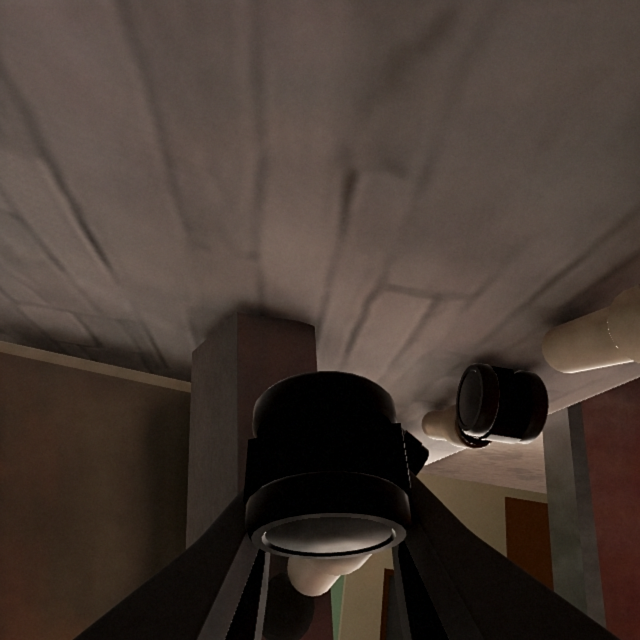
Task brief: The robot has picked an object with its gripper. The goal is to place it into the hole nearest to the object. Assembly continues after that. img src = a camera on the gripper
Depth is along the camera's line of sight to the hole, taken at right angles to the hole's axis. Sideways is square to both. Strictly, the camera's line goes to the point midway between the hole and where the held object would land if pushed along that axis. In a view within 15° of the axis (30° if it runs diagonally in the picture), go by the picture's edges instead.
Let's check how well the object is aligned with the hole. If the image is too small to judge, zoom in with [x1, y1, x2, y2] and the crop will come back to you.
[220, 310, 550, 640]
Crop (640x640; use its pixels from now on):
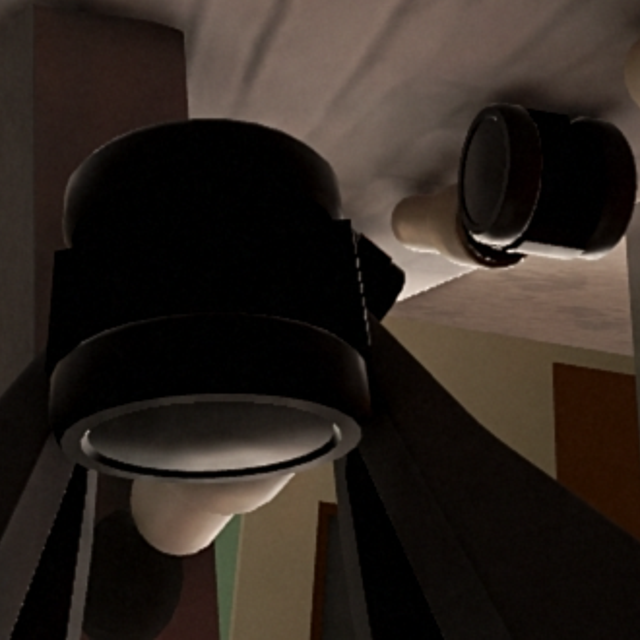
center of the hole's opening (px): (129, 577)
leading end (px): (178, 500)
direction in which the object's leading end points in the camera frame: [-0.17, 0.64, 0.75]
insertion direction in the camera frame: [-0.51, 0.32, 0.80]
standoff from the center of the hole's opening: 4.0 mm
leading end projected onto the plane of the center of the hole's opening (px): (166, 498)
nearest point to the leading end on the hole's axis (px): (141, 582)
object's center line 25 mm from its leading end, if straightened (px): (266, 518)
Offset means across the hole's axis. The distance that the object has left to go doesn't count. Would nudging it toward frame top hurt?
Yes
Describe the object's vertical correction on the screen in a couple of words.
Move it down
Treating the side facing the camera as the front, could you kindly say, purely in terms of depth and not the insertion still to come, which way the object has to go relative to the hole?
Toward the front
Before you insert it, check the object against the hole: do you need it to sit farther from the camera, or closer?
Closer
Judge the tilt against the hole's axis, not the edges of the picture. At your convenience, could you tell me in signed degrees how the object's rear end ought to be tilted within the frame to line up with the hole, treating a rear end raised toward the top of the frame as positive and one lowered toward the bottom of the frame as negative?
-12.4°
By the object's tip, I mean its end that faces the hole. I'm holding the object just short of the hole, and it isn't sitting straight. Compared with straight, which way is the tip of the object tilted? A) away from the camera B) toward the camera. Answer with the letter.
A
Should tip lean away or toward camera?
toward
